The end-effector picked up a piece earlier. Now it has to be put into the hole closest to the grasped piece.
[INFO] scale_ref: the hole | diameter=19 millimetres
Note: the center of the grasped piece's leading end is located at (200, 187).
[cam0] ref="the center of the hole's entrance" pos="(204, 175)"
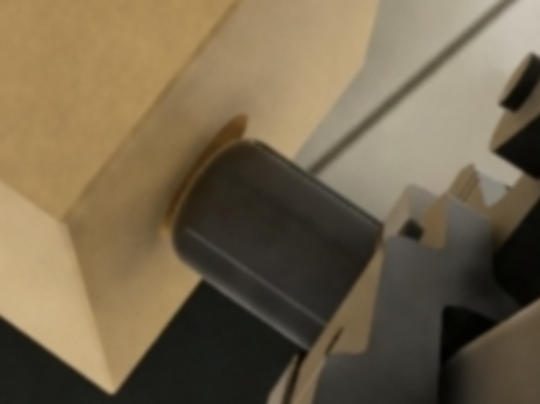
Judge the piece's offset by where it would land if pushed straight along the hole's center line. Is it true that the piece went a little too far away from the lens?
No
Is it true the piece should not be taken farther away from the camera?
No
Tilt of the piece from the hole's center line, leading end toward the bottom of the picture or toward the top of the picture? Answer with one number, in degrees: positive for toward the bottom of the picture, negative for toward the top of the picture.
0
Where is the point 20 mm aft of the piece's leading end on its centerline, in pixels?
(333, 278)
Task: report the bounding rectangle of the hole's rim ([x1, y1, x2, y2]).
[159, 113, 247, 236]
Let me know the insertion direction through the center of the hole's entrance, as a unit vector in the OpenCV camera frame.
[-0.81, -0.57, 0.09]
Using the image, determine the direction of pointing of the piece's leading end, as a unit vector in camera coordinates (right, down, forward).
[-0.82, -0.57, 0.11]
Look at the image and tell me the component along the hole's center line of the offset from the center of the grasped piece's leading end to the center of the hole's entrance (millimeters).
1.3 mm
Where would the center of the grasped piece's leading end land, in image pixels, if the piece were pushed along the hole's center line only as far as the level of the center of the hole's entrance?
(191, 181)
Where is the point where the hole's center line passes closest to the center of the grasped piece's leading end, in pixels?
(213, 181)
